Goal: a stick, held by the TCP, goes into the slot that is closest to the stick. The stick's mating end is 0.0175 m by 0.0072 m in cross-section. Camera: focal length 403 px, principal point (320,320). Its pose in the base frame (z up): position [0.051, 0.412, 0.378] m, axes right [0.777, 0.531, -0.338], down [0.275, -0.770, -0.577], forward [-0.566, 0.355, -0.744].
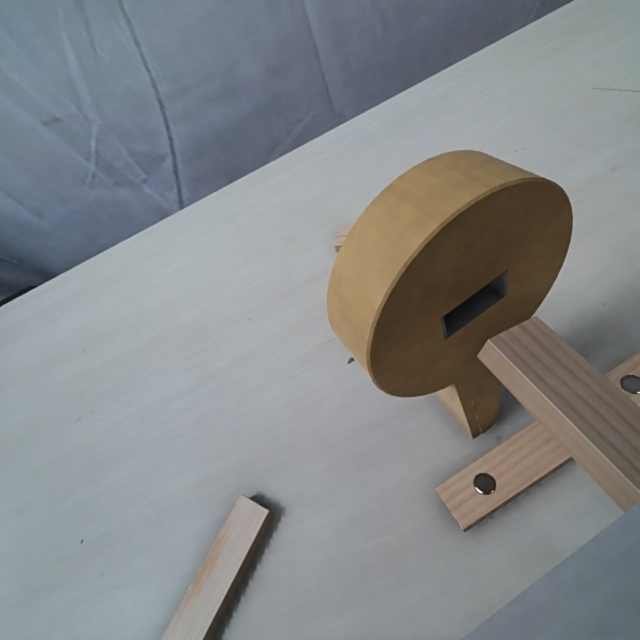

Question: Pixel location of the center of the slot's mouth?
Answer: (475,305)

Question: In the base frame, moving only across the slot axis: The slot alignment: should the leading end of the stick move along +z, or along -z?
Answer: +z

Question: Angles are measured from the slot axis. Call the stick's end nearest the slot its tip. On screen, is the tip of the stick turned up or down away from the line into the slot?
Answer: up

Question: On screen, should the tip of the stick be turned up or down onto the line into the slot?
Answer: down

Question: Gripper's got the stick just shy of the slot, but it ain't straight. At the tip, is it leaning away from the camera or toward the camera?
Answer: Toward

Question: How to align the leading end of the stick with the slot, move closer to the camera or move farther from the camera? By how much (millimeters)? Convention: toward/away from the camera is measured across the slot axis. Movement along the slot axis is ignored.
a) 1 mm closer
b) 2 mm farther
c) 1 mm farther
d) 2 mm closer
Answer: d

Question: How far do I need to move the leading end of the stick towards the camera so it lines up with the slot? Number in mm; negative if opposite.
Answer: 2

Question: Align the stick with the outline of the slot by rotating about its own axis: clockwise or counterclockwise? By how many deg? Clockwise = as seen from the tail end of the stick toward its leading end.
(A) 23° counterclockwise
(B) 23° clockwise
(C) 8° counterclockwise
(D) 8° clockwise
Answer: A

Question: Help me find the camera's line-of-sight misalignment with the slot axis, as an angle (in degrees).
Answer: 62°

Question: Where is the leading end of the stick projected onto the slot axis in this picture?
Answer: (507,330)

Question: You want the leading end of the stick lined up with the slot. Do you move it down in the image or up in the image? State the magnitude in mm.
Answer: Up, 1 mm

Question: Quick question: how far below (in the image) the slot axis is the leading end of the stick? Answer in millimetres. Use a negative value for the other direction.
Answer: 1

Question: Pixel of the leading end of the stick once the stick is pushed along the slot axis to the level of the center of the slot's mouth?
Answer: (475,311)

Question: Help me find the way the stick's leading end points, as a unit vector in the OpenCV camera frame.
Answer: [-0.49, -0.69, 0.53]

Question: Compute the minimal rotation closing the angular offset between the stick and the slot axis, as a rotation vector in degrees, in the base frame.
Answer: [-4, -9, 2]

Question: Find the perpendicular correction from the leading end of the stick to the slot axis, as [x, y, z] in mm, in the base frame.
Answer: [0.1, 0.2, 2.1]

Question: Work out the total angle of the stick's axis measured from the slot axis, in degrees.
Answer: 10°
